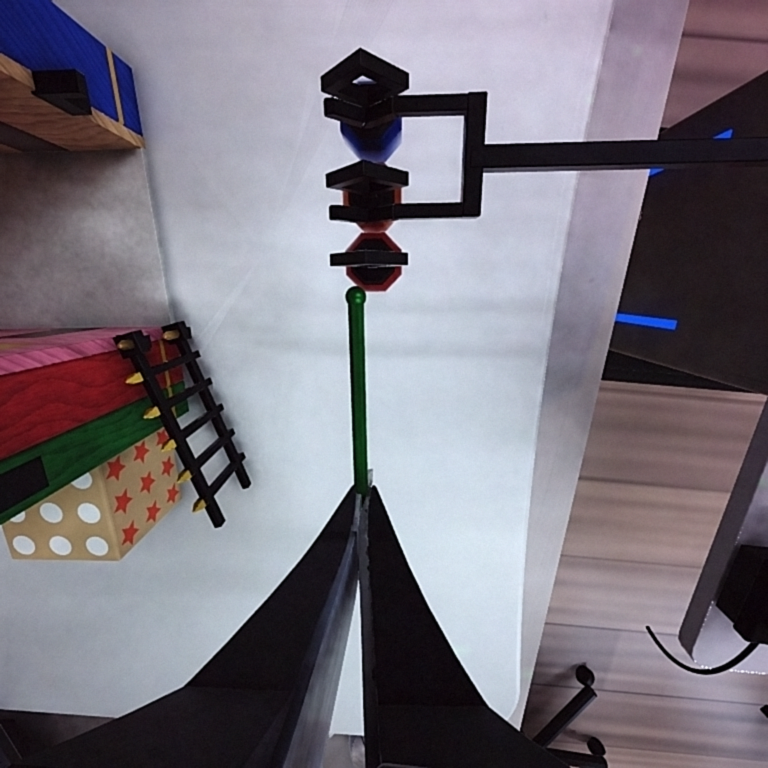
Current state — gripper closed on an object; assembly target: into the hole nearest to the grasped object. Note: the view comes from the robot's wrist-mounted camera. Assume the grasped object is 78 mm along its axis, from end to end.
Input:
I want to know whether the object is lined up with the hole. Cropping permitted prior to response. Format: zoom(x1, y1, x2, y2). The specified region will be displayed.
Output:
zoom(220, 90, 540, 410)
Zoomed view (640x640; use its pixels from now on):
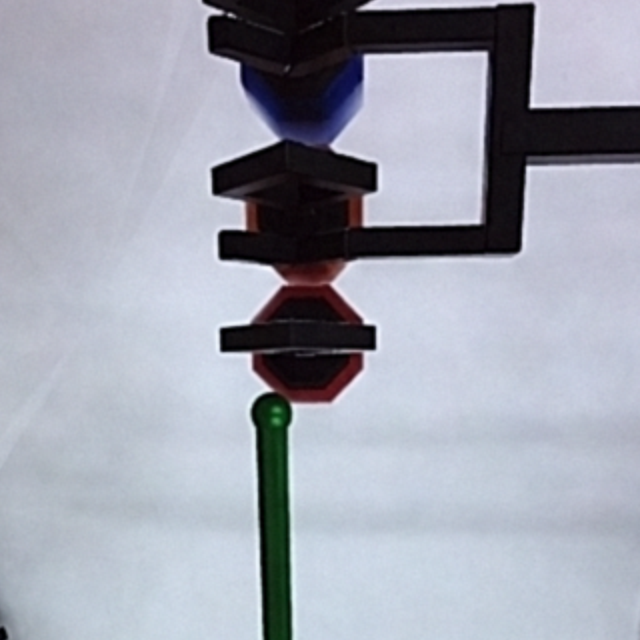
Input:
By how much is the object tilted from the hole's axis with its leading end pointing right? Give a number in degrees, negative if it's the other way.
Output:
0
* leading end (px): [271, 391]
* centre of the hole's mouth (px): [294, 193]
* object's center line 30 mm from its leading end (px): [277, 618]
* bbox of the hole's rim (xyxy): [242, 180, 346, 205]
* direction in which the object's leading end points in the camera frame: [-0.01, -0.96, -0.28]
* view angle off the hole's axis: 78°
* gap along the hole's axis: 0.0219 m
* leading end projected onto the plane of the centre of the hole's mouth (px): [264, 197]
